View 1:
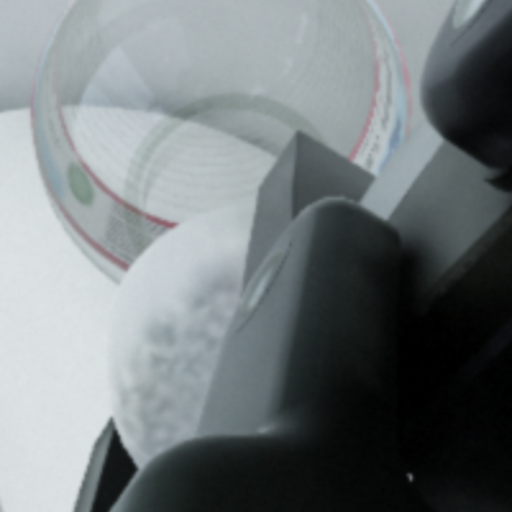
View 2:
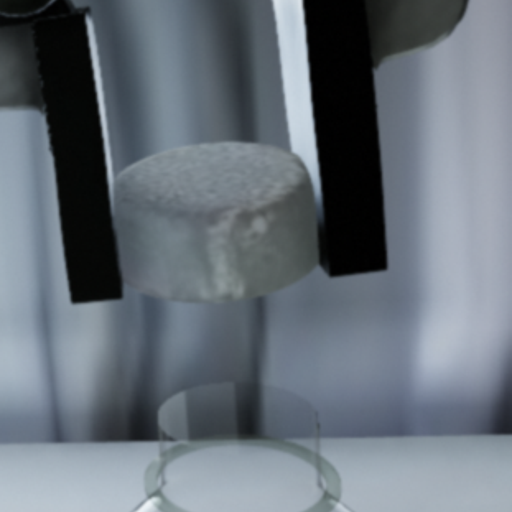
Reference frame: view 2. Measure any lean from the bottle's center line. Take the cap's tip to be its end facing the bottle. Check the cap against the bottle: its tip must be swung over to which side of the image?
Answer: Left
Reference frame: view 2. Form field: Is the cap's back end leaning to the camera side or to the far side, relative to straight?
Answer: The back end leans 7.2° to the camera side.
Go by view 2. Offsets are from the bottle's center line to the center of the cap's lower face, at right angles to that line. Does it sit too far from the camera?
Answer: No.
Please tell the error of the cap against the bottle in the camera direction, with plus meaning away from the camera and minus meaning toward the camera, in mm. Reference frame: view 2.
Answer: -2 mm
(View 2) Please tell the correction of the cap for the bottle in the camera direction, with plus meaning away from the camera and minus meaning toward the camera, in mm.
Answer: +2 mm
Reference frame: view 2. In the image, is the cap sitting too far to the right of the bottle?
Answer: No
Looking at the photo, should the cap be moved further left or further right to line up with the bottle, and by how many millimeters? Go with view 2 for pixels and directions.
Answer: Further right, 1 mm
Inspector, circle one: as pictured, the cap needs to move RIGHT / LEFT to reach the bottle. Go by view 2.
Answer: Right
